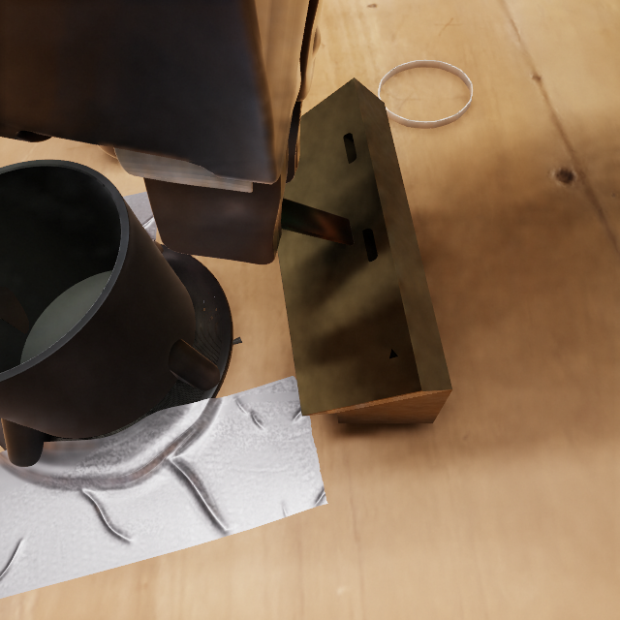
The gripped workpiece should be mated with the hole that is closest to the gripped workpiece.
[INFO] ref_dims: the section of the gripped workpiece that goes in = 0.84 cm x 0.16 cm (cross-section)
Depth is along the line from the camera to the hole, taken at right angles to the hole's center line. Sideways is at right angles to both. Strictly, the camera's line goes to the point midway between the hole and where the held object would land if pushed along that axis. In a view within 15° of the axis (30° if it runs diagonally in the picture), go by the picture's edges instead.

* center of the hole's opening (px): (370, 244)
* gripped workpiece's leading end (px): (351, 232)
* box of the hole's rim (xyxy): [362, 228, 377, 261]
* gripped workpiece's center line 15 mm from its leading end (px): (312, 221)
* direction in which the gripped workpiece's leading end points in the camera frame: [0.72, 0.07, 0.69]
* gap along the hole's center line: 7.8 mm
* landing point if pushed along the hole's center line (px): (366, 238)
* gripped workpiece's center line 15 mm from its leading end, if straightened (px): (316, 218)
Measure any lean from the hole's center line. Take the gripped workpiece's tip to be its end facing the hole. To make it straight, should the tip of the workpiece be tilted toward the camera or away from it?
The tip should be tilted 5° away from the camera.
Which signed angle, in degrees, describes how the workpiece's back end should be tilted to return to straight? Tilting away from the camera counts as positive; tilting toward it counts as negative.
-5°
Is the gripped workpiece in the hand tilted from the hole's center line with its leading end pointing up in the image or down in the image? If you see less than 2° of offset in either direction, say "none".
up
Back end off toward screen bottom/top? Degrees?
Toward screen bottom, 4°
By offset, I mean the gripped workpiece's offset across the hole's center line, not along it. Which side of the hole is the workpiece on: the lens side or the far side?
the far side
